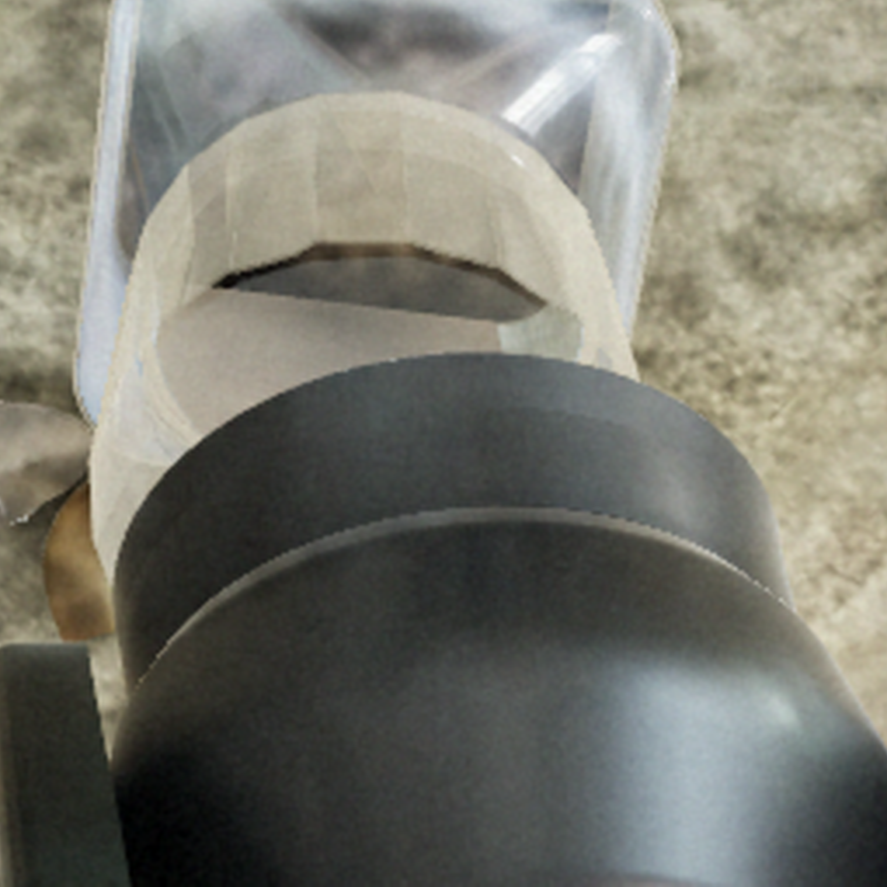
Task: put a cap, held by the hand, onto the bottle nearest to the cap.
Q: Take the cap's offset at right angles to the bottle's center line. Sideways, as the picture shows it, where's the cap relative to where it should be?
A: Too far right
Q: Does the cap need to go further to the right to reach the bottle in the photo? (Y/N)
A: N
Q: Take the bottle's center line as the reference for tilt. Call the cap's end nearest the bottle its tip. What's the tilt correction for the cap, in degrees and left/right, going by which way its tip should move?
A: 5° right
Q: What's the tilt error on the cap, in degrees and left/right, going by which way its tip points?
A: 5° left
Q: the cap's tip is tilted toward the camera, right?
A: yes
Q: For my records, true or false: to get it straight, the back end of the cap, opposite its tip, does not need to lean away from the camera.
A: True
